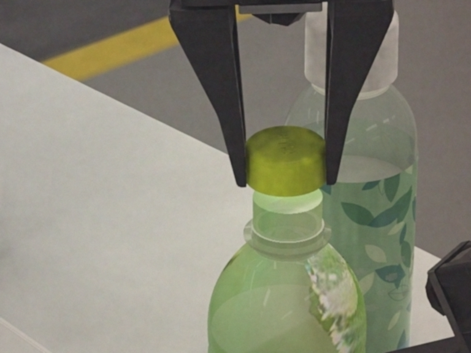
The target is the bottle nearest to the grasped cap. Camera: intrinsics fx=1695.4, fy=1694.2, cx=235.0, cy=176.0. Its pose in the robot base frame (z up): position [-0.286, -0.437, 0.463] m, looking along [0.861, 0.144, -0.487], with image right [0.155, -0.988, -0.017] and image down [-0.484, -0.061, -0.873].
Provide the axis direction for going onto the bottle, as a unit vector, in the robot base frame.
[0.00, 0.00, -1.00]

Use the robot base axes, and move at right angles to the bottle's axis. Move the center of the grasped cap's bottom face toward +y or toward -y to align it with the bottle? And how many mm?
-y, 0.8 mm

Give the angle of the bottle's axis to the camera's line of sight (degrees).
60 deg

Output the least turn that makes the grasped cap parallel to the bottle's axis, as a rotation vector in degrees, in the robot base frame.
[1, 0, 0]

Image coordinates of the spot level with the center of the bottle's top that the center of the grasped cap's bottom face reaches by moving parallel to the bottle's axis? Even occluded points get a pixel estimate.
[286, 193]

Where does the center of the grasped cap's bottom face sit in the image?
[286, 176]

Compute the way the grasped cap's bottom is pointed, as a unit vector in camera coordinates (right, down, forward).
[0.03, 0.87, 0.49]

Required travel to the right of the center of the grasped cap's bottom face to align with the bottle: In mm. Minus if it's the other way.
0.5

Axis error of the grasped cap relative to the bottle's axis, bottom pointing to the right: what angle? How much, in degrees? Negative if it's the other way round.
1

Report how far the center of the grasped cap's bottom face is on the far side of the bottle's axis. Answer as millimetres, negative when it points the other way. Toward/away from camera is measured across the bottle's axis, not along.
2.0

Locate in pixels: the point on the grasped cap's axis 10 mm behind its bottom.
[285, 152]

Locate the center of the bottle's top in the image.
[287, 195]
